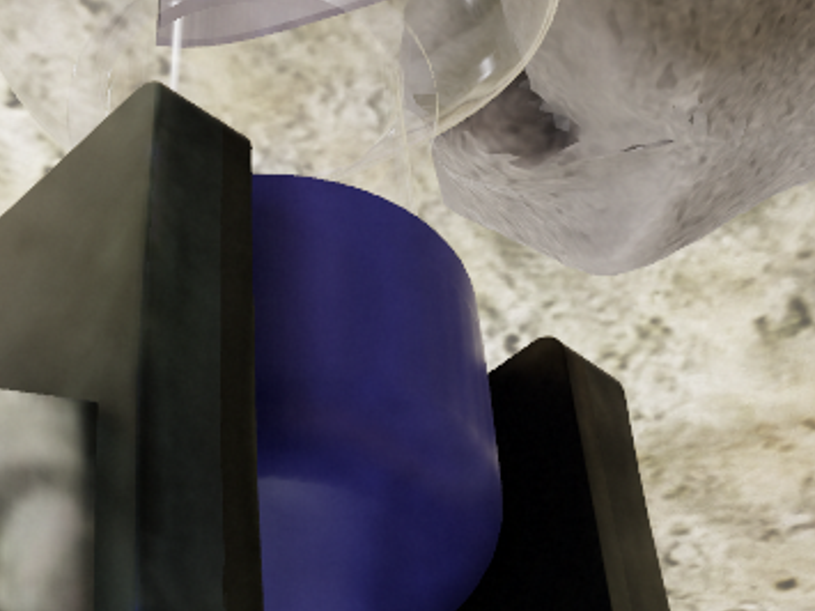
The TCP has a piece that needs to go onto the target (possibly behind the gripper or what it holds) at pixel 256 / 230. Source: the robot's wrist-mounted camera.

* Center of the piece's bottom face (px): (257, 328)
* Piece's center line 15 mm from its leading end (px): (261, 509)
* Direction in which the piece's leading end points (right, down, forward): [-0.05, -0.63, 0.77]
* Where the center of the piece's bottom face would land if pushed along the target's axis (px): (255, 212)
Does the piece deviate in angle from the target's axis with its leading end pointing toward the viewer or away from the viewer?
Toward
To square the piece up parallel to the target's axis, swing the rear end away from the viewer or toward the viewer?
Toward
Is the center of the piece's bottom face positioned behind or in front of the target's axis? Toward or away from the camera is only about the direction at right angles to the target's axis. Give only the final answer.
In front
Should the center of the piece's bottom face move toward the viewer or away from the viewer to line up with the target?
Away
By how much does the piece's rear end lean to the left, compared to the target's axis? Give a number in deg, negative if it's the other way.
0
